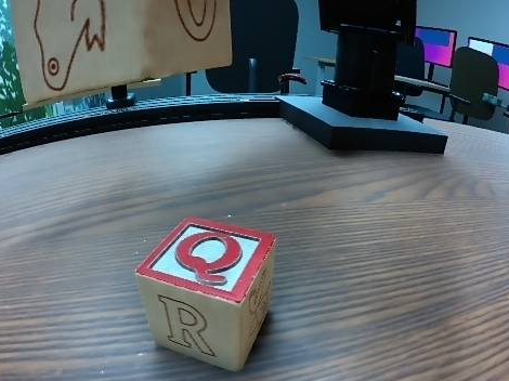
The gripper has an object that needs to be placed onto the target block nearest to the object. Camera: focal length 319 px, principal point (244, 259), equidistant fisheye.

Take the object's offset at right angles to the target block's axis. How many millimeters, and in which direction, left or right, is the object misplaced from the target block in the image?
13.8 mm, left
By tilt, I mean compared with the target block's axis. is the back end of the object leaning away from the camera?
yes
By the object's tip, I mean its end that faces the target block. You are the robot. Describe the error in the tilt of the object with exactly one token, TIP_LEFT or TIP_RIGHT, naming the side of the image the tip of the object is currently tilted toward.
TIP_RIGHT
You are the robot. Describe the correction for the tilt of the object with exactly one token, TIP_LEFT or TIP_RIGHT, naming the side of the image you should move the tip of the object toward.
TIP_LEFT
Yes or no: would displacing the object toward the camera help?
No
